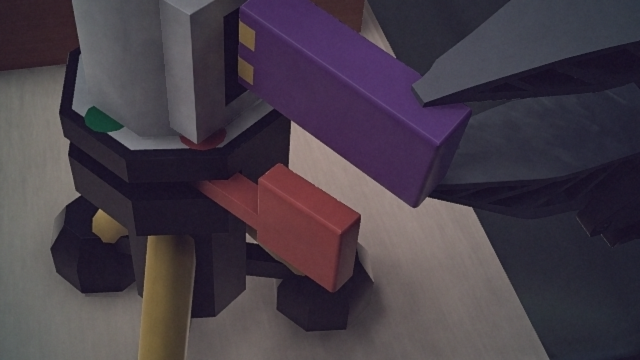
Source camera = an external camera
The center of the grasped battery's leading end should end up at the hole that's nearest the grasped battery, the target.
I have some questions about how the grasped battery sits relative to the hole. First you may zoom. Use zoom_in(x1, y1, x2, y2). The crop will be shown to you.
zoom_in(160, 0, 500, 340)
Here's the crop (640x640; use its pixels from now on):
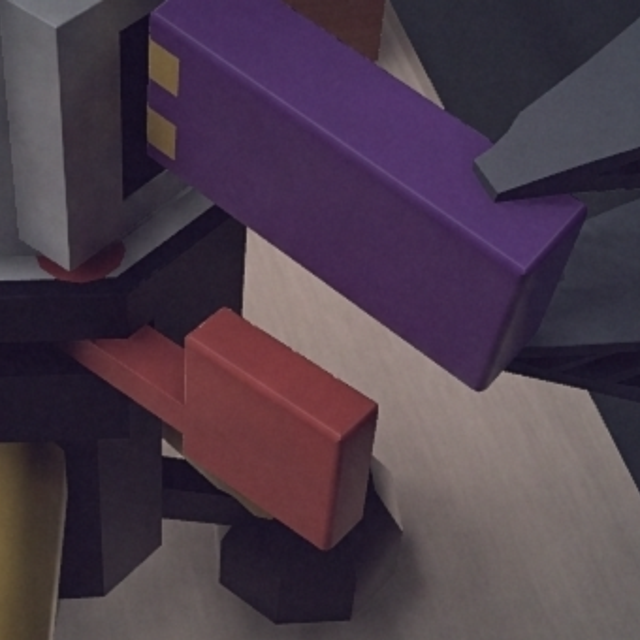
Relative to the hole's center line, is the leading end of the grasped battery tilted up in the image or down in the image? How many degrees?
up, 5°
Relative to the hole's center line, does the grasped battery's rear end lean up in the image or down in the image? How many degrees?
down, 5°
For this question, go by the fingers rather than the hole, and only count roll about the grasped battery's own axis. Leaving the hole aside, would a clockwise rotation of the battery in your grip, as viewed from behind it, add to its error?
No
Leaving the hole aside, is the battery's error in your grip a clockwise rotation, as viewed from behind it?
No
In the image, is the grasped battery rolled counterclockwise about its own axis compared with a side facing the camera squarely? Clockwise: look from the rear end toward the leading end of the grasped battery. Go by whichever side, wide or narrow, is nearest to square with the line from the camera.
no
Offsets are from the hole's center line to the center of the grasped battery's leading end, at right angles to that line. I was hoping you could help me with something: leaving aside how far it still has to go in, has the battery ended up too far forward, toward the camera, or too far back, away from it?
forward
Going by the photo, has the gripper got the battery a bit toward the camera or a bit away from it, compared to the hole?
A bit toward the camera, 8.6 mm.
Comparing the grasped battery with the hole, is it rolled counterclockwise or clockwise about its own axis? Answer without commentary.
counterclockwise
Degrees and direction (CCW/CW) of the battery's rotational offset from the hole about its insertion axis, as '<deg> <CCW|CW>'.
8 CCW
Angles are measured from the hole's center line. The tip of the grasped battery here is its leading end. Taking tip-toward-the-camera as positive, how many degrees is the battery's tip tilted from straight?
7 degrees
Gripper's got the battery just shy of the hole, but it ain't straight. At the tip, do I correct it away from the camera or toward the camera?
Away
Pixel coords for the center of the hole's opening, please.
(159, 95)
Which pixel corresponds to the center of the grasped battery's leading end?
(178, 58)
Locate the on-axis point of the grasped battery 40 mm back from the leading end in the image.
(464, 257)
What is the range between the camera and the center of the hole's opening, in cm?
18.9 cm
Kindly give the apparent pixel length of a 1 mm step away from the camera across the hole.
4.5
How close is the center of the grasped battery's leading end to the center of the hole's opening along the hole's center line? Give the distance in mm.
5.2 mm
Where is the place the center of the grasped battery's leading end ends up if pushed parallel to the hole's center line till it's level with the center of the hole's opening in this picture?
(144, 39)
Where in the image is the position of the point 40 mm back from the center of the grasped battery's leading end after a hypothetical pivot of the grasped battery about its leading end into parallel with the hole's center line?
(471, 222)
